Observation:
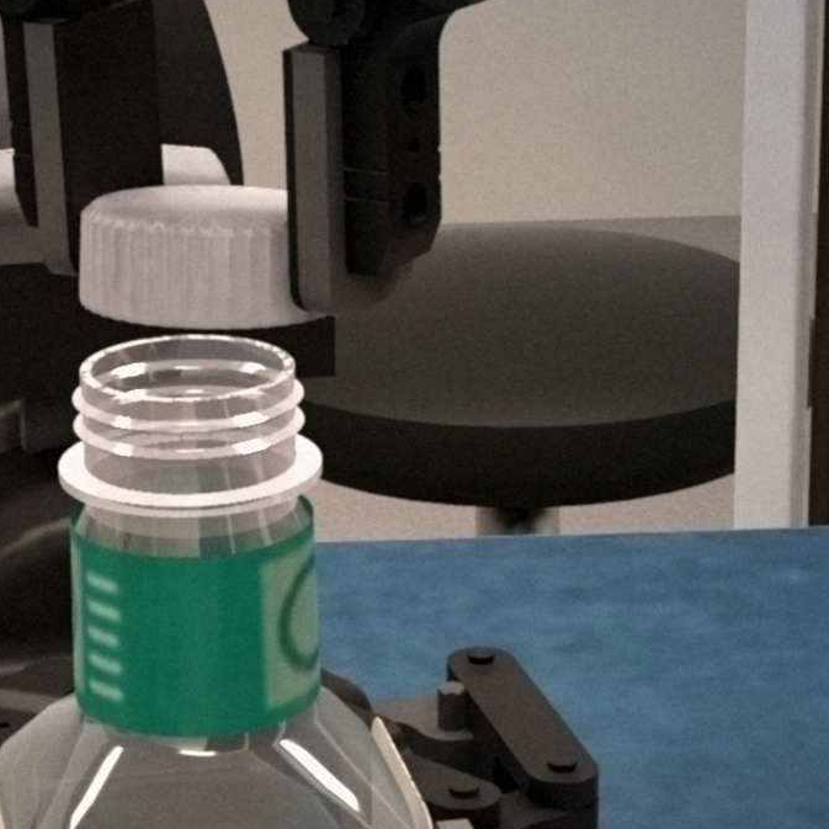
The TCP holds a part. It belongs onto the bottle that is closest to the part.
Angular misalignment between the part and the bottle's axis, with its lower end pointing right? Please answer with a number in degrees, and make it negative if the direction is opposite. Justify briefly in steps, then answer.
Lower end at (210, 303)
10 mm back along its center line: (211, 233)
If it were straight, that would be at (208, 234)
The difference has a component of 3.2 px right
At about 7.13 px/mm, that's 3.2 / 7.13 = 0.4 mm
Its upper end leans asin(0.4 / 10) = 2° that way, so its lower end points left
=> -2
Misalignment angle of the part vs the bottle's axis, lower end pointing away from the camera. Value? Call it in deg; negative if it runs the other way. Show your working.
If it were straight, the part would be seen about 73° from end-on
It's seen about 79° from end-on
Its upper end leans 79 - 73 = 6° farther from the camera, so its lower end points closer to the camera
=> -6
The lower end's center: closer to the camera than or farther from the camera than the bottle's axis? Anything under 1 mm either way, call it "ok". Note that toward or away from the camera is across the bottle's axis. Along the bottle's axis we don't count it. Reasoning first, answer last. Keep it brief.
Lower end at (210, 303), bottle at (187, 367)
Gap along the axis ≈ 8.0 mm
Pushed straight on, it lands at (211, 357)
Its miss has a component of 9.0 px farther from the camera
Scale that way ≈ 2.18 px/mm
Offset = 9.0 / 2.18 = 4.1 mm
=> Farther
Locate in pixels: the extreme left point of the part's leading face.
(79, 301)
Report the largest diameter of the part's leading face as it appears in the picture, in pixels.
260
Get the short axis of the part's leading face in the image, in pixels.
51
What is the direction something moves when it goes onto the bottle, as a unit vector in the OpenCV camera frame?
[0.03, 0.93, 0.36]
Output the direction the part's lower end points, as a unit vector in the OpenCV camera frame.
[-0.02, 0.96, 0.26]
